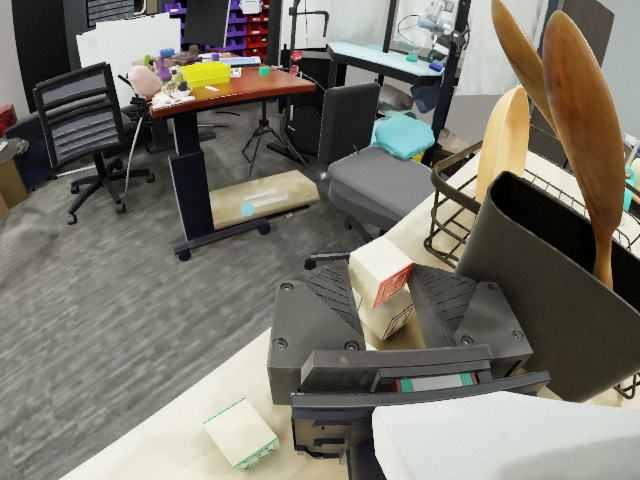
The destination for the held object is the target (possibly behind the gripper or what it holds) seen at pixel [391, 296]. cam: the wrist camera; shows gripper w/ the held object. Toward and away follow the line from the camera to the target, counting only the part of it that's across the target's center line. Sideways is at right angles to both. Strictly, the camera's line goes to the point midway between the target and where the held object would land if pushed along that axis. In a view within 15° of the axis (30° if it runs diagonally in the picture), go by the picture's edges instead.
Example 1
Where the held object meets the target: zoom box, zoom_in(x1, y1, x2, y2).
zoom_in(280, 240, 420, 380)
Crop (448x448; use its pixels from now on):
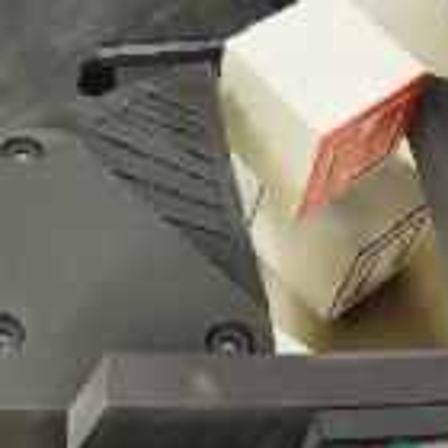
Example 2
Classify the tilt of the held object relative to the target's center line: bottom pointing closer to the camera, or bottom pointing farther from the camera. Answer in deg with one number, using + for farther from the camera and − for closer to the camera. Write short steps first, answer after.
Bottom at (303, 143)
20 mm back along its center line: (318, 84)
If it were straight, that would be at (323, 81)
The difference has a component of 5.1 px closer to the camera
At about 3.39 px/mm, that's 5.1 / 3.39 = 1.5 mm
Its tail end leans asin(1.5 / 20) = 4° that way, so its bottom points farther from the camera
Final answer: 4
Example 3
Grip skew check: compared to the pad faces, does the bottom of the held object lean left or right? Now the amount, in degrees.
0°
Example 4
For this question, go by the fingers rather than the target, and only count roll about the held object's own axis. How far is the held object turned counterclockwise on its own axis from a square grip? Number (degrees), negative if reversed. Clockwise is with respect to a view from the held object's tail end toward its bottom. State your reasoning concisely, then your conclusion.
Across its bottom, its midline runs from (259, 100) to (348, 189)
Square in the fingers, that would run from (295, 91) to (310, 200)
So it's rolled about 35° counterclockwise
Final answer: 35
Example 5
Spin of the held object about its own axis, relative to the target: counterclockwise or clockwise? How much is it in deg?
Clockwise, 2°
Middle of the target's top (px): (356, 180)
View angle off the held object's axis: 38°
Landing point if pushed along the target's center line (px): (294, 168)
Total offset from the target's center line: 14.5 mm
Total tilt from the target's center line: 5°
